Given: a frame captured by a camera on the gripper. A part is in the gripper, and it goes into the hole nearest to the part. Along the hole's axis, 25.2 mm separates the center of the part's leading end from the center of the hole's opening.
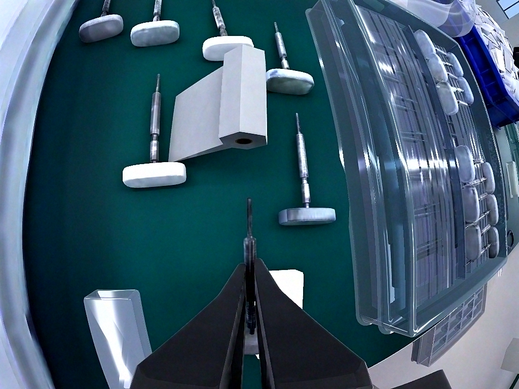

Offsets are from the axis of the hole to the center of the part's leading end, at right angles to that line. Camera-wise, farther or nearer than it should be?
Farther

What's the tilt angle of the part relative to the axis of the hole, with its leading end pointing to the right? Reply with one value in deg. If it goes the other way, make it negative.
-0.9

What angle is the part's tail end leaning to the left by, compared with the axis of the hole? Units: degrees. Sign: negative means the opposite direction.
-0.9

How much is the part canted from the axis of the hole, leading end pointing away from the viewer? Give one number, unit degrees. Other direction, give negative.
-13.3
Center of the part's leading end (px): (249, 197)
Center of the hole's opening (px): (243, 141)
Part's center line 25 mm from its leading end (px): (250, 251)
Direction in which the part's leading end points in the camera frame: [-0.01, -1.00, -0.10]
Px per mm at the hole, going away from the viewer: 0.8
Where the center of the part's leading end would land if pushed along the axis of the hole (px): (249, 143)
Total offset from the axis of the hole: 3.8 mm
